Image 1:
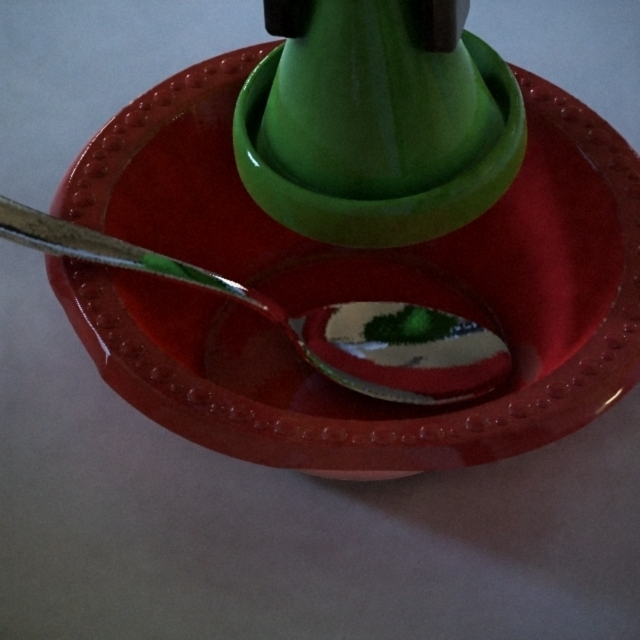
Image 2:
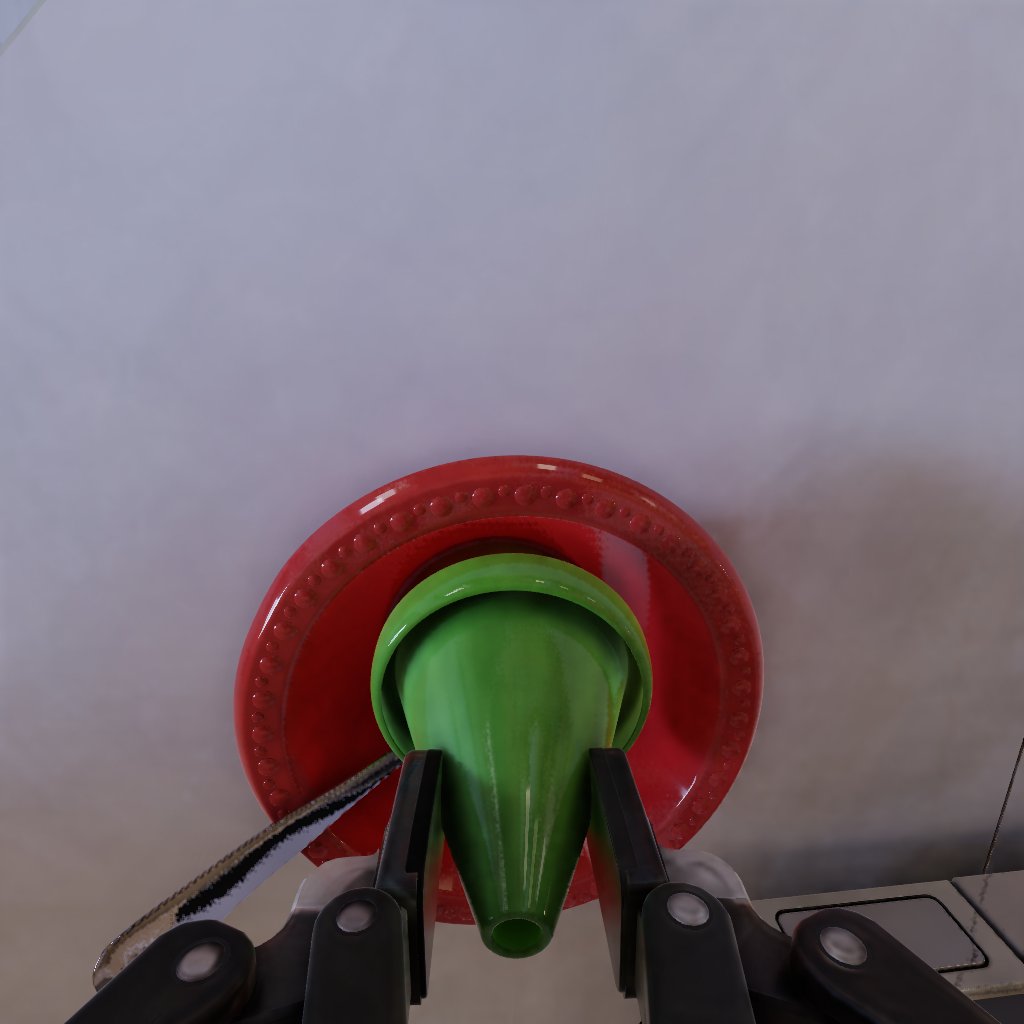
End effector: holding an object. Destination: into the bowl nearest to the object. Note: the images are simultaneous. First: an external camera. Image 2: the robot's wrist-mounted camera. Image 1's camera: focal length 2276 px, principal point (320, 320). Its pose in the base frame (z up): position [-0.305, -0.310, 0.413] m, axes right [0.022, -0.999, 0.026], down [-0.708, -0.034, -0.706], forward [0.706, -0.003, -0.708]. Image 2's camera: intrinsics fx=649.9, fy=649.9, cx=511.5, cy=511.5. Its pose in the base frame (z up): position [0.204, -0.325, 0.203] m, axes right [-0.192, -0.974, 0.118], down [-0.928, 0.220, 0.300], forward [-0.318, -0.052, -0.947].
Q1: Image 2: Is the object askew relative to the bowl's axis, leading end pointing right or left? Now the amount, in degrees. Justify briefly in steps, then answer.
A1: Leading end at (511, 670)
50 mm back along its center line: (516, 835)
If it were straight, that would be at (543, 812)
The difference has a component of 30.7 px left
At about 5.34 px/mm, that's 30.7 / 5.34 = 5.7 mm
Its rear end leans asin(5.7 / 50) = 7° that way, so its leading end points right
=> 7 degrees right
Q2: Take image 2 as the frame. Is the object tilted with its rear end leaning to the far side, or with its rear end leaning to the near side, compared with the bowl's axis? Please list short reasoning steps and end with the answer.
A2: If it were straight, the object would be seen about 32° from end-on
It's seen about 37° from end-on
Its rear end leans 37 - 32 = 5° to the far side, so its leading end points to the near side
=> Far side
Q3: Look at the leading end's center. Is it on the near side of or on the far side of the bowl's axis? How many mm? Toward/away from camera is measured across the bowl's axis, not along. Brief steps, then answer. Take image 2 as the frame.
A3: Image 2: leading end at (511, 670), bowl at (512, 728)
Image 1: leading end at (380, 143), bowl at (364, 223)
Let g be the gap along the axis, d the offset away from image 2's camera, and s the offset to the right in image 2
s ≈ 3.0 mm
In image 2 it looks -14.1 mm out along the axis: 0.6 g + 0.8 d - 0.01 s = -14.1
In image 1 it looks 19.3 mm out along the axis: 0.74 g - 0.68 d + 0.01 s = 19.3
Solving: g = 5.8 mm, d = -22.0 mm
=> 22.0 mm to the near side
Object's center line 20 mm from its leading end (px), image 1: (374, 83)
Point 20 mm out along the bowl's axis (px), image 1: (368, 159)
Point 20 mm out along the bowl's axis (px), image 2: (521, 777)
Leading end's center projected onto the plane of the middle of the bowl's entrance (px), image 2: (509, 658)
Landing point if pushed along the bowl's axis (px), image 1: (379, 162)
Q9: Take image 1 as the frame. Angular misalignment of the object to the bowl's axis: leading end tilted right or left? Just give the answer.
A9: Right
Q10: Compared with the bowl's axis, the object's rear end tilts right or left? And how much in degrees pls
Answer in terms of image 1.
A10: 7 degrees left
